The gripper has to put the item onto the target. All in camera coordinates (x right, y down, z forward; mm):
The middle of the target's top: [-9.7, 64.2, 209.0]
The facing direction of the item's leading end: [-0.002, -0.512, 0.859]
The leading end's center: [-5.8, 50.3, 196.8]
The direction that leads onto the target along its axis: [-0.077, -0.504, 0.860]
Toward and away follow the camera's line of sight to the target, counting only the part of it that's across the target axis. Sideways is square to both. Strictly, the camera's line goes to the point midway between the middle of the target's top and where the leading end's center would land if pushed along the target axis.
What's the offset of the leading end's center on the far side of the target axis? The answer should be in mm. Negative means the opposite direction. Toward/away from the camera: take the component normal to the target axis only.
-18.1

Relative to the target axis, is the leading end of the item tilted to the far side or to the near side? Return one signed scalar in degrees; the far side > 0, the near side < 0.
-0.3

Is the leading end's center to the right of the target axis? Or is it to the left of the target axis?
right

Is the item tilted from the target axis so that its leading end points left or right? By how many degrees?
right, 4.3 degrees
